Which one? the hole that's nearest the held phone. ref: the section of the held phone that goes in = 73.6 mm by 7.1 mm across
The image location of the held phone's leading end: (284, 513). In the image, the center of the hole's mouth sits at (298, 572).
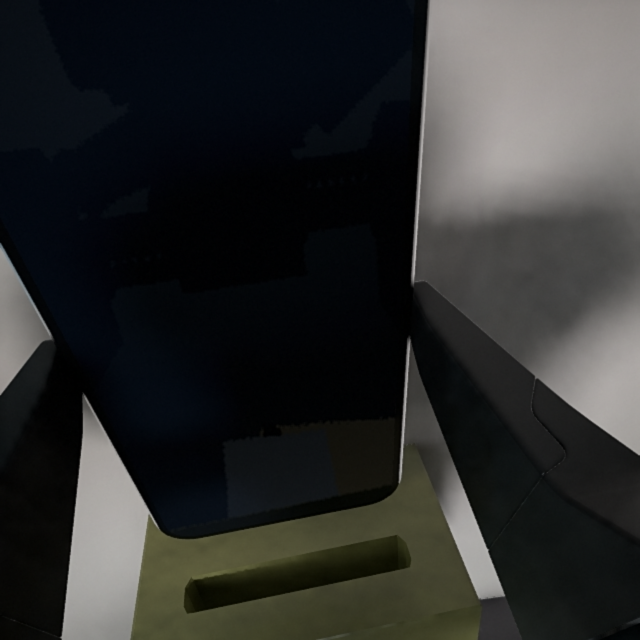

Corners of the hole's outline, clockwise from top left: (185, 577), (403, 533), (413, 566), (183, 615)
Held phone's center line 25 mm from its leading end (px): (274, 468)
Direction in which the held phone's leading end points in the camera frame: [0.07, 0.75, 0.66]
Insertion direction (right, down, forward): [0.10, 0.83, 0.56]
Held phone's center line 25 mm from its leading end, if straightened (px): (271, 460)
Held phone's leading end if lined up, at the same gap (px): (284, 512)
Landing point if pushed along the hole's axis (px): (298, 573)
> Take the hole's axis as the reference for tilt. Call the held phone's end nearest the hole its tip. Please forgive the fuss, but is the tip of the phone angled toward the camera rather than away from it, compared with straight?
No
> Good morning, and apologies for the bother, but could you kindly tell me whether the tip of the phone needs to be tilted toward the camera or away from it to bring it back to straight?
Toward
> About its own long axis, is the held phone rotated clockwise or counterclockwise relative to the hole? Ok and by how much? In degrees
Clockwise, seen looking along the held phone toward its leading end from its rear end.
0.4 degrees counterclockwise
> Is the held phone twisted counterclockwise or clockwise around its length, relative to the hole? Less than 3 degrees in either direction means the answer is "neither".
neither
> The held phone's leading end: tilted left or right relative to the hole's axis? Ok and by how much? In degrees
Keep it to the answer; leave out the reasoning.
0.3 degrees left
